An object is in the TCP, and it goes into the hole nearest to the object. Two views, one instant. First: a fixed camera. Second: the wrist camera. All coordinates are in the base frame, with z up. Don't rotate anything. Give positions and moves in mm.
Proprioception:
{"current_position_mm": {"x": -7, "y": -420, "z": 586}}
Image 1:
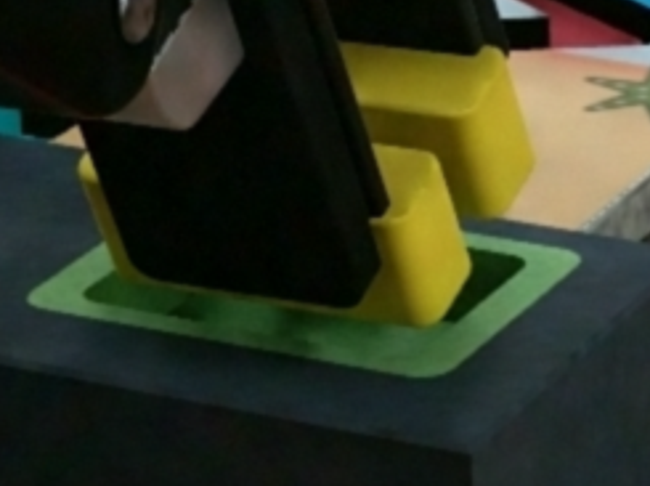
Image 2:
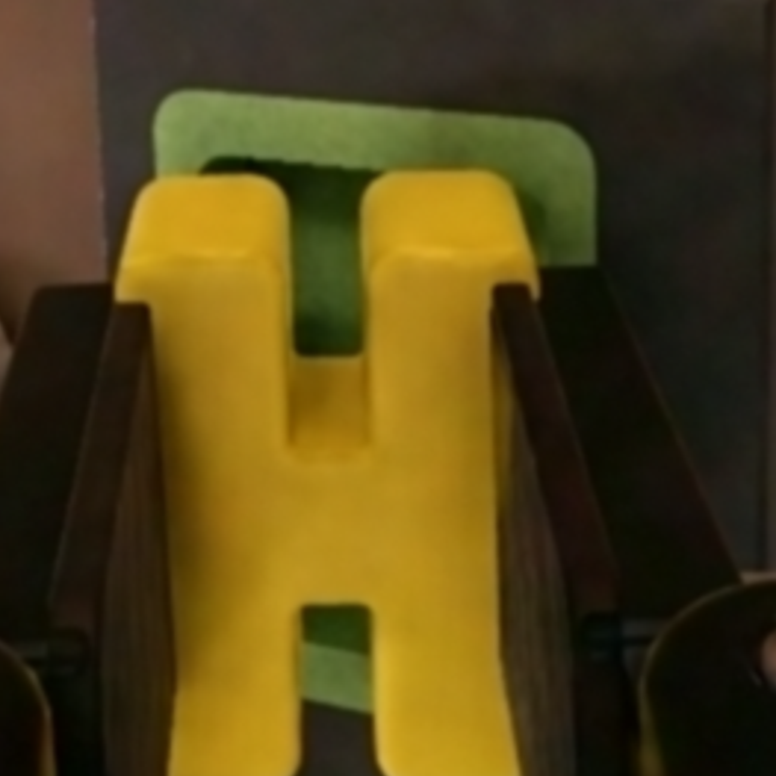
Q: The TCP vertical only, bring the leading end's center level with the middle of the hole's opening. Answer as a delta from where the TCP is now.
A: {"x": 0, "y": 0, "z": -6}
